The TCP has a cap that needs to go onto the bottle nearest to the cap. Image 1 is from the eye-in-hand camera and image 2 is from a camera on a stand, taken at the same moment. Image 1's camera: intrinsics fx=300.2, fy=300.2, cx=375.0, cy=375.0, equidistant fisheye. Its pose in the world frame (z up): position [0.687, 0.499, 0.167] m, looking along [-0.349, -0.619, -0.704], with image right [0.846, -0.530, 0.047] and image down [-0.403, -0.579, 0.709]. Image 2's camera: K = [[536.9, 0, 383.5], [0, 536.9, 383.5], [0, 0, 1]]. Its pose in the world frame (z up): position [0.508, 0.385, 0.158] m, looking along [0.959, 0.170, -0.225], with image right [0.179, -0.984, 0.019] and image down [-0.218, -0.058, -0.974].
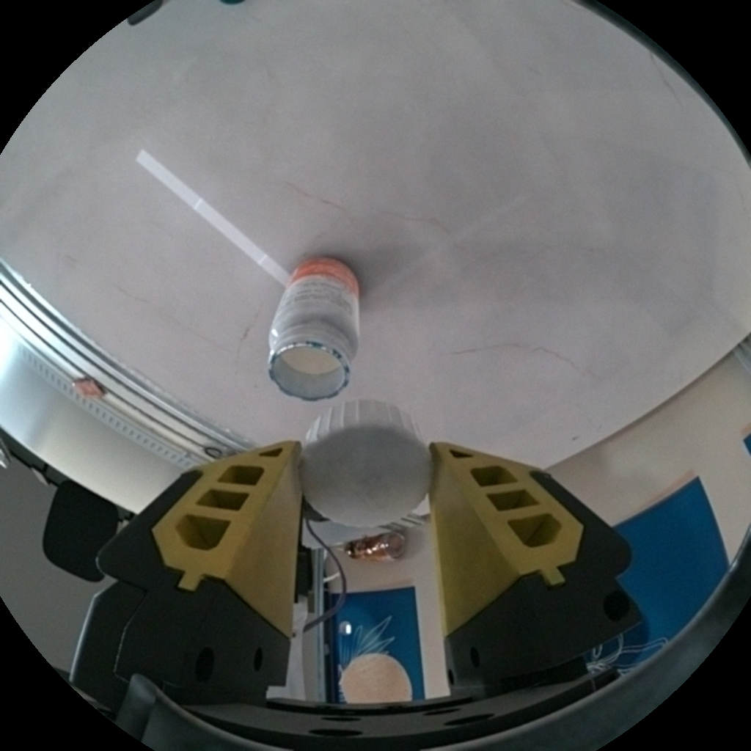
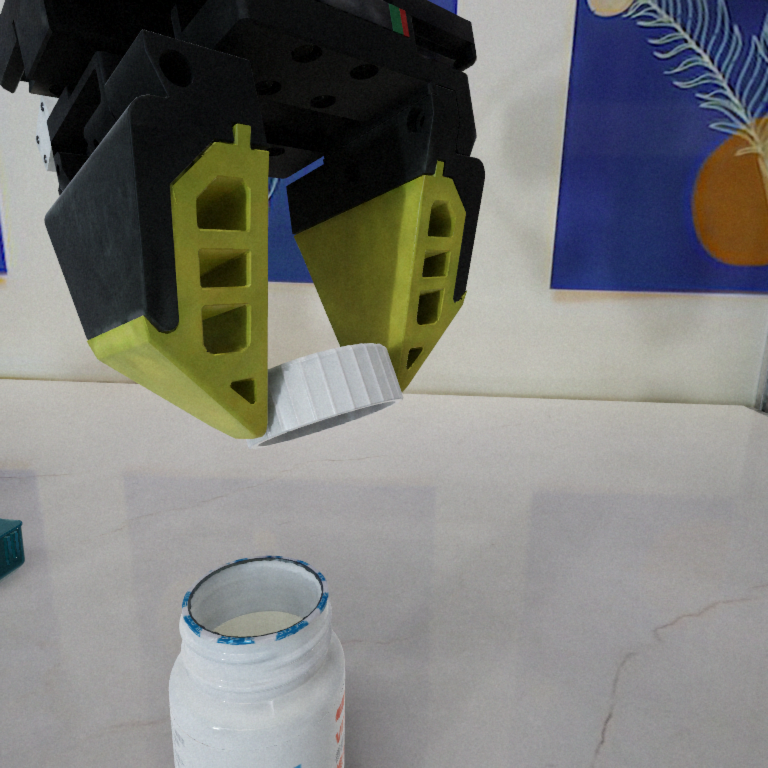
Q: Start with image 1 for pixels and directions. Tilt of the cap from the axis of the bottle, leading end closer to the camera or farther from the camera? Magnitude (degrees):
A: farther, 27°

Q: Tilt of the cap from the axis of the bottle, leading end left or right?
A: right

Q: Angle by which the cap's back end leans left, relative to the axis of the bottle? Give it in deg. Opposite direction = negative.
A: +3
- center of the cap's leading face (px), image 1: [364, 455]
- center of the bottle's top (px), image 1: [308, 375]
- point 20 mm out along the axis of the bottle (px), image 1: [303, 412]
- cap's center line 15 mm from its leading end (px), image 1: [366, 481]
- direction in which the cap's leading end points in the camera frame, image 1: [-0.06, -0.31, 0.95]
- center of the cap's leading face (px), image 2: [328, 424]
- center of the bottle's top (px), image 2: [257, 592]
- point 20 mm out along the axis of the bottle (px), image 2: [254, 518]
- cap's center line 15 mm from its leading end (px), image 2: [311, 370]
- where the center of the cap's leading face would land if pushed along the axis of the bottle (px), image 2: [328, 557]
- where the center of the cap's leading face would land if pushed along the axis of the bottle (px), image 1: [362, 374]
